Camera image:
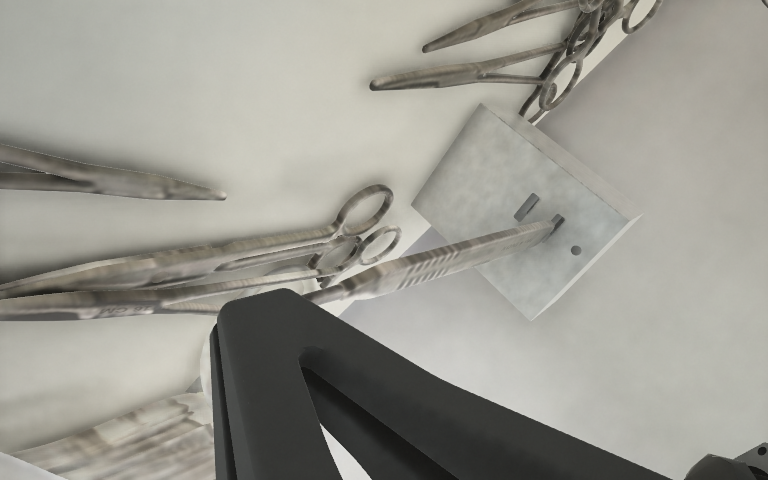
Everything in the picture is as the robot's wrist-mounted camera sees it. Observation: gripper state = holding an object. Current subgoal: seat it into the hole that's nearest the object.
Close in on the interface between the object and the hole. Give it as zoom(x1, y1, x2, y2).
zoom(500, 160, 600, 260)
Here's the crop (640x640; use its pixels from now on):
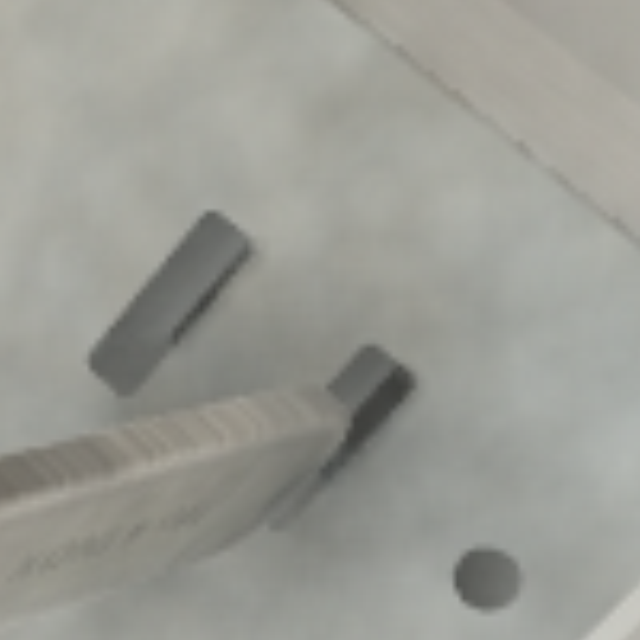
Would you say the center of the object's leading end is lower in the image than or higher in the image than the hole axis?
Lower
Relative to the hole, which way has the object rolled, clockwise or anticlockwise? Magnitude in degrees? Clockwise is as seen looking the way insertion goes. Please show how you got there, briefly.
Across its leading end, its midline runs from [280, 442] to [317, 475]
Matched to the hole, that would run from [280, 442] to [317, 476]
So it's rolled about 0°
Answer: 0°
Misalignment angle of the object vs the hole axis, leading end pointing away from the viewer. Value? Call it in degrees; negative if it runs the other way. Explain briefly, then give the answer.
Leading end at [299, 459]
30 mm back along its center line: [71, 524]
If it were straight, that would be at [124, 525]
The difference has a component of 50.4 px away from the viewer
At about 18.22 px/mm, that's 50.4 / 18.22 = 2.8 mm
Its back end leans asin(2.8 / 30) = 5° that way, so its leading end points toward the viewer
Answer: -5
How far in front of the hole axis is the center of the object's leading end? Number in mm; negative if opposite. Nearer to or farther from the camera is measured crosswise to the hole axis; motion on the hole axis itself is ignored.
0.5
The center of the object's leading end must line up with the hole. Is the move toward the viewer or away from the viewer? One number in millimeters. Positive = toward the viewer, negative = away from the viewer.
-0.5
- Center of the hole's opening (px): [324, 438]
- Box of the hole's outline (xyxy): [231, 338, 420, 537]
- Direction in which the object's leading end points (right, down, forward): [0.66, -0.13, 0.74]
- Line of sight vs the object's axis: 23°
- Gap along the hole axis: 7.5 mm
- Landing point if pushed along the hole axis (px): [335, 445]
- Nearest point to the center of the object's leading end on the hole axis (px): [287, 452]
